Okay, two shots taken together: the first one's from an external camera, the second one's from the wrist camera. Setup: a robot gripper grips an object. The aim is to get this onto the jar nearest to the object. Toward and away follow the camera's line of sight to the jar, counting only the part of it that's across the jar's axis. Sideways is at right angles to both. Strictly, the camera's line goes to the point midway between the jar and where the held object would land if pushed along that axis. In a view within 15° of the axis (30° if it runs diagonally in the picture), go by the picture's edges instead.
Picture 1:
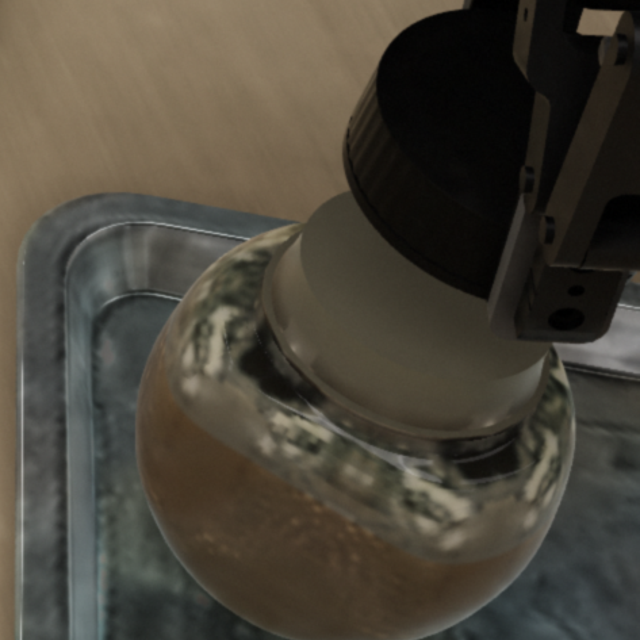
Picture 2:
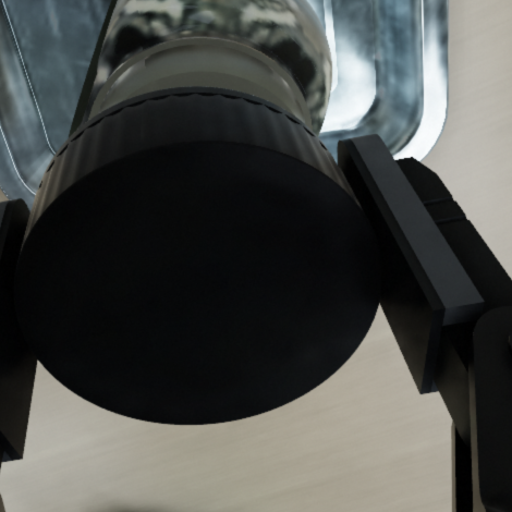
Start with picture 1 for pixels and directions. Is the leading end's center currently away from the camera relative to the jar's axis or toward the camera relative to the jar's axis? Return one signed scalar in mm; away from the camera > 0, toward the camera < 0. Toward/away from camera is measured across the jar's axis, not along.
3.6
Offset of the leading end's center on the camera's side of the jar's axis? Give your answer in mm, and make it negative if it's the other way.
-3.6
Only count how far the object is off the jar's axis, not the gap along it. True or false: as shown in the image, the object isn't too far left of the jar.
True
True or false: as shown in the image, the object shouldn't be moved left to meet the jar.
False
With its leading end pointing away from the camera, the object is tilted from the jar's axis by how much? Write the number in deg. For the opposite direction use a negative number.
3
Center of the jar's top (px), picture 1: [429, 280]
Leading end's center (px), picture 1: [495, 187]
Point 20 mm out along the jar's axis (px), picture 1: [465, 212]
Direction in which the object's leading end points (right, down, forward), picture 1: [-0.16, 0.64, 0.75]
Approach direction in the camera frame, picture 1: [-0.17, 0.68, 0.71]
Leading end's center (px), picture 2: [191, 227]
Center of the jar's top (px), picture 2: [201, 172]
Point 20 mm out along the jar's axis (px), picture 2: [203, 223]
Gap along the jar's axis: 26.1 mm
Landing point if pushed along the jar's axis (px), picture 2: [190, 159]
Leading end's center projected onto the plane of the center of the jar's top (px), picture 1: [447, 276]
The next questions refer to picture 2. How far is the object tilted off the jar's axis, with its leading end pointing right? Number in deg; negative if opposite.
-3
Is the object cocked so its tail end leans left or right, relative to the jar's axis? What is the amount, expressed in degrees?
3° right
